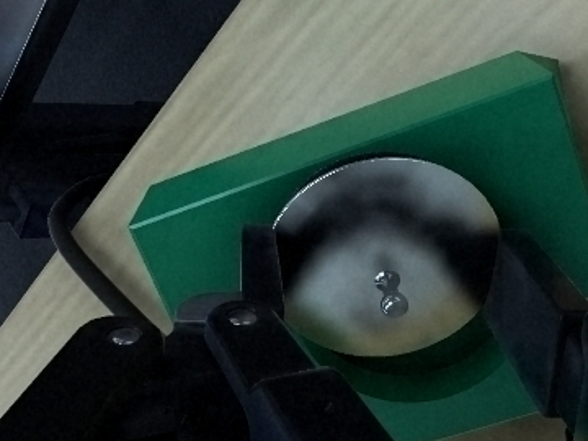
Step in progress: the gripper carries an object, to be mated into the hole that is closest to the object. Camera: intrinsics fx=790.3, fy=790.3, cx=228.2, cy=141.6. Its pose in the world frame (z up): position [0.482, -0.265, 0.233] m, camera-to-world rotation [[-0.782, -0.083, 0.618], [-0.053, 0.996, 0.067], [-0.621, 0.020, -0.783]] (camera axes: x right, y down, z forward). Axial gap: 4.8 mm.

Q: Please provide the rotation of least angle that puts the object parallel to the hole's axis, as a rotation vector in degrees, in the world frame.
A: [9, 5, 5]
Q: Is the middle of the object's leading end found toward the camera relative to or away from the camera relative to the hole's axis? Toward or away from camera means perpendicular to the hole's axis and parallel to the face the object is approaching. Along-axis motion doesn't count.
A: Toward
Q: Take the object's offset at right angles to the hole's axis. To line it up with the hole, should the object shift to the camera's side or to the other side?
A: the other side
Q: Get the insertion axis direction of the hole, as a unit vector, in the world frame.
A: [0.55, -0.21, -0.81]
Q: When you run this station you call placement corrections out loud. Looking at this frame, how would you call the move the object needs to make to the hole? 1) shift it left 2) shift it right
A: 2
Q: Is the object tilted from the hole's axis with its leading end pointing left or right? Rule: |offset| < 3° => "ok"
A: ok
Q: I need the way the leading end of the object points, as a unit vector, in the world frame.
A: [0.59, -0.38, -0.72]
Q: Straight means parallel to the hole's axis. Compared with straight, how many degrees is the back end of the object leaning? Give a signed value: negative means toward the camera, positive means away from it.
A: +11°
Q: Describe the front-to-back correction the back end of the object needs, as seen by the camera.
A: Leaning toward the camera
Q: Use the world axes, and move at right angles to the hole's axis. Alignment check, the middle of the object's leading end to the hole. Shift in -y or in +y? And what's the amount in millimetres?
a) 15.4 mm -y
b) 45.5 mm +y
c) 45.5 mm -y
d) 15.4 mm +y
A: d
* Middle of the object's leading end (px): x=376, y=243
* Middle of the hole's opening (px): x=410, y=300
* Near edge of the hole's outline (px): x=381, y=194
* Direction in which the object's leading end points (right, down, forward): [0.01, -0.44, 0.90]
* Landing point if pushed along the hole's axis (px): x=374, y=235
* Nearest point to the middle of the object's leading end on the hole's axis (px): x=413, y=310
